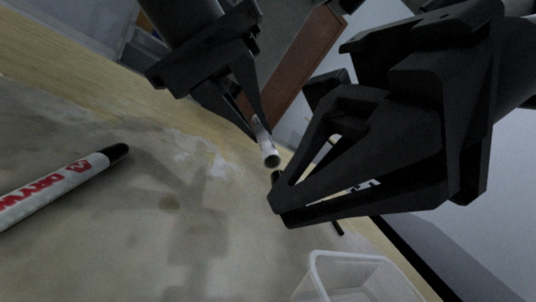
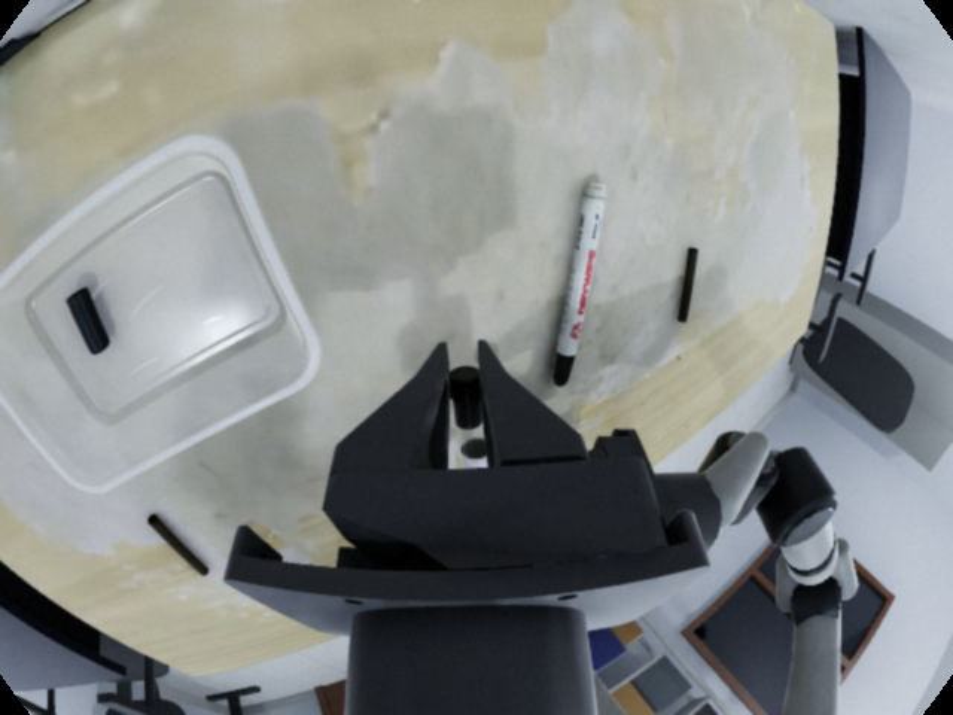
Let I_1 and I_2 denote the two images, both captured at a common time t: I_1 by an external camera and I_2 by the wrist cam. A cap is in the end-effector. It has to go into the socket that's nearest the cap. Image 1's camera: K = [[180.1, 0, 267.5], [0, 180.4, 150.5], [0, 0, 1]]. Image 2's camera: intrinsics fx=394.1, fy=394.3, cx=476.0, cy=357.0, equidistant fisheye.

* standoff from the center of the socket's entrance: 16.4 mm
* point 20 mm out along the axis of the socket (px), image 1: [277, 177]
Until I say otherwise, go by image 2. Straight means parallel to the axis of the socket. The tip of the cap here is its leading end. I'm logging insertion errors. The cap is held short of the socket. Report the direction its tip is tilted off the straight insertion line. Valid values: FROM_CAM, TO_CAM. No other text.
TO_CAM
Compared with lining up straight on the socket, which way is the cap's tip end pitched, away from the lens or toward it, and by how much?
Toward the lens, 5°
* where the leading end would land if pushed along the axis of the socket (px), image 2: [471, 448]
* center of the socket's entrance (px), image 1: [272, 162]
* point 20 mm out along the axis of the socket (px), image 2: [473, 415]
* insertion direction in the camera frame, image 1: [-0.17, -0.47, 0.86]
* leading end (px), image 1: [278, 176]
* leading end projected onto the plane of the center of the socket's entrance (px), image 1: [273, 163]
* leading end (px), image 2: [469, 421]
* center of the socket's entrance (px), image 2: [476, 447]
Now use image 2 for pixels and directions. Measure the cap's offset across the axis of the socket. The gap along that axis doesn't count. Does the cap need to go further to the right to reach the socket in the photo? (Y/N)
Y
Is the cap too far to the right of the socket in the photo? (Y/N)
N
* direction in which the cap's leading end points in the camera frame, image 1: [-0.09, -0.52, 0.85]
